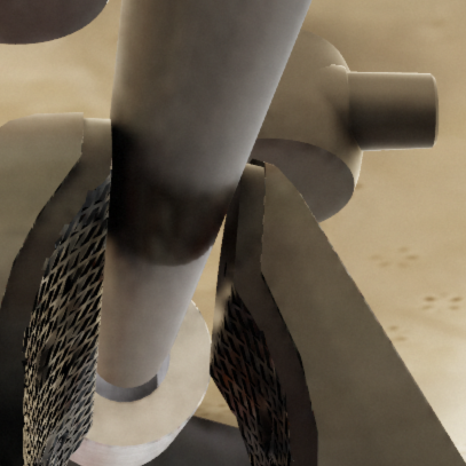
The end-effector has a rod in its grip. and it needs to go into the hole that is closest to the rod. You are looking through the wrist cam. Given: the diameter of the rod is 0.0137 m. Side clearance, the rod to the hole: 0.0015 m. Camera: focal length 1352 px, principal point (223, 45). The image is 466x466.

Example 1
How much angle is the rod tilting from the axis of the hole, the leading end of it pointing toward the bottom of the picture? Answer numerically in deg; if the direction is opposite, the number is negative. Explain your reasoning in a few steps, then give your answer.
Leading end at (127, 349)
50 mm back along its center line: (144, 279)
If it were straight, that would be at (150, 282)
The difference has a component of 3.4 px toward the top of the picture
At about 7.33 px/mm, that's 3.4 / 7.33 = 0.5 mm
Its back end leans asin(0.5 / 50) = 1° that way, so its leading end points toward the bottom of the picture
So: 1

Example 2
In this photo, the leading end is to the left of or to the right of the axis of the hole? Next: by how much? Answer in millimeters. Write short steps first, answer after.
Leading end at (127, 349), hole at (124, 355)
Gap along the axis ≈ 19.7 mm
Pushed straight in, it lands at (120, 369)
Its miss has a component of 3.6 px to the left
Scale that way ≈ 5.49 px/mm
Offset = 3.6 / 5.49 = 0.7 mm
So: left, 0.7 mm

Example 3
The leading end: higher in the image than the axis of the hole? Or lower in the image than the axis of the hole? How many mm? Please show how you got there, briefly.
Leading end at (127, 349), hole at (124, 355)
Gap along the axis ≈ 19.7 mm
Pushed straight in, it lands at (120, 369)
Its miss has a component of 14.1 px toward the bottom of the picture
Scale that way ≈ 5.55 px/mm
Offset = 14.1 / 5.55 = 2.5 mm
So: lower, 2.5 mm
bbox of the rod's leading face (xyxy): [89, 312, 165, 388]
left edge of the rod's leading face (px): (89, 349)
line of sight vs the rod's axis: 11°
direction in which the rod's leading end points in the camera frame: [-0.11, 0.40, 0.91]
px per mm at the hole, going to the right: 5.5
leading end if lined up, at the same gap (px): (131, 334)
